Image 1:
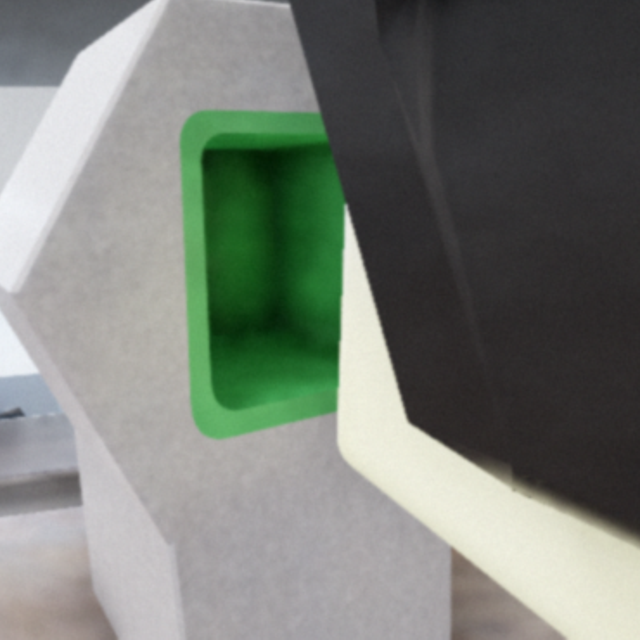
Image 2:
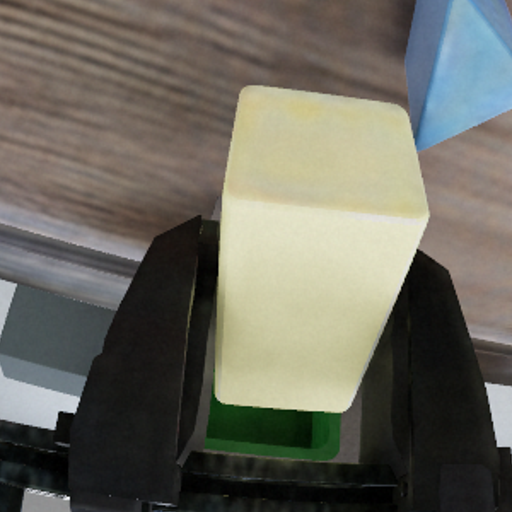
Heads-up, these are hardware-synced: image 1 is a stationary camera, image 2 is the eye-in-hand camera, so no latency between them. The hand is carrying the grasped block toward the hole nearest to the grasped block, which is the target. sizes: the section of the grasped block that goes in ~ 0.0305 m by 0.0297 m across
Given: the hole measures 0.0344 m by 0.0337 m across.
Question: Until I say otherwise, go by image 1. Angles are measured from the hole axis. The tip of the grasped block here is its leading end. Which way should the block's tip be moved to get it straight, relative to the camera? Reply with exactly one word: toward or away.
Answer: away
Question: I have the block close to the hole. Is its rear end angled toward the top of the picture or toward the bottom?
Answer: Bottom
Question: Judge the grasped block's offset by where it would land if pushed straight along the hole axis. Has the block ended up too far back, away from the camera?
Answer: No
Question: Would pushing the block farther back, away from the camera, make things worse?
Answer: No
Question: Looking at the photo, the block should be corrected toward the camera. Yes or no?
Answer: No
